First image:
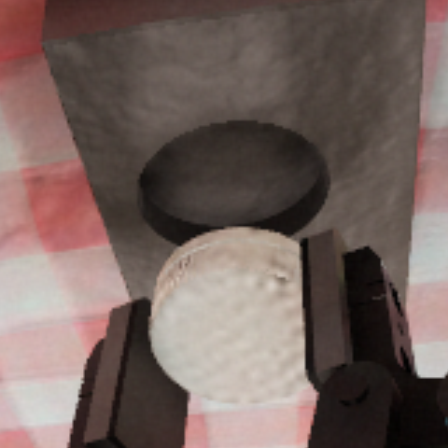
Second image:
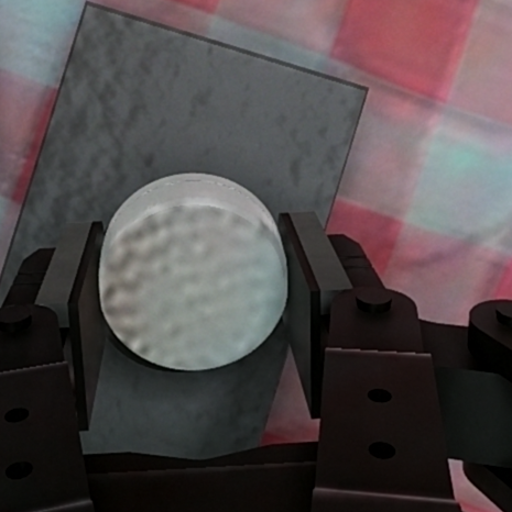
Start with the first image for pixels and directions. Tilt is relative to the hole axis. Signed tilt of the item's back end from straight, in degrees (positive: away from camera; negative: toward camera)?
-15°
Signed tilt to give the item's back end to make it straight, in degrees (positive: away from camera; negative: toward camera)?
+15°
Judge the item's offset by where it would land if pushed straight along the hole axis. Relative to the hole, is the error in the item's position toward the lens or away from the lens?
Away from the lens
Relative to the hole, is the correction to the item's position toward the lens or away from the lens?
Toward the lens
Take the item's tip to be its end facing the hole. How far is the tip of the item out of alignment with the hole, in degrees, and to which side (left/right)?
7 degrees, right
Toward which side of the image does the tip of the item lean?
Right
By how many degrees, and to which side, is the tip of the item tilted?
7° to the right
